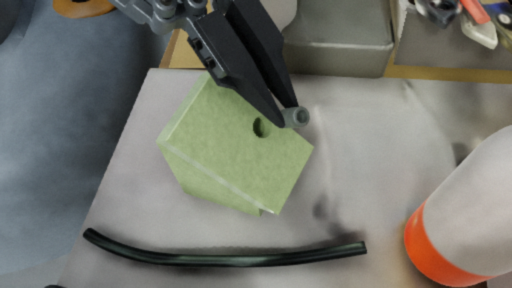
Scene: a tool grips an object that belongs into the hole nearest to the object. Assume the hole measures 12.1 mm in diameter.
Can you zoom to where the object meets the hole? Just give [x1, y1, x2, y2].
[220, 60, 320, 160]
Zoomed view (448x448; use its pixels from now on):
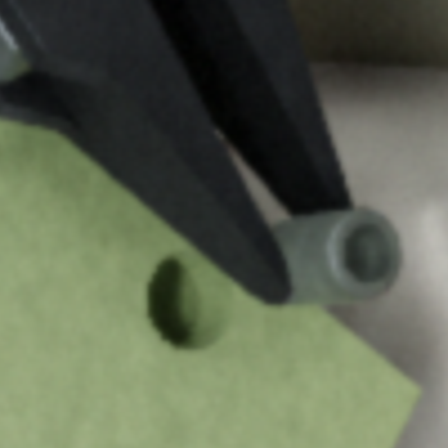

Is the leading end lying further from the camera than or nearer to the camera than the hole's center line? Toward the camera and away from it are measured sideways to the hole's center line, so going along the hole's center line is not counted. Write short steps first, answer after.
Leading end at x=288, y=262, hole at x=191, y=300
Gap along the axis ≈ 18.7 mm
Pushed straight in, it lands at x=204, y=273
Its miss has a component of 16.0 px further from the camera
Scale that way ≈ 7.23 px/mm
Offset = 16.0 / 7.23 = 2.2 mm
So: further

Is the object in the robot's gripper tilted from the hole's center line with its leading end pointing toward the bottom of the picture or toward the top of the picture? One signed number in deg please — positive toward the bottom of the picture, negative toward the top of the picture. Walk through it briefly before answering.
Leading end at x=288, y=262
10 mm back along its center line: x=341, y=257
If it were straight, that would be at x=340, y=256
The difference has a component of 1.0 px toward the bottom of the picture
At about 9.66 px/mm, that's 1.0 / 9.66 = 0.1 mm
Its tail end leans asin(0.1 / 10) = 1° that way, so its leading end points toward the top of the picture
So: -1
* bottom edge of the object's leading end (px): x=292, y=306
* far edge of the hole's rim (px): x=234, y=295
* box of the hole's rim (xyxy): [146, 249, 235, 350]
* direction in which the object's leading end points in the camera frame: [-0.47, -0.01, 0.88]
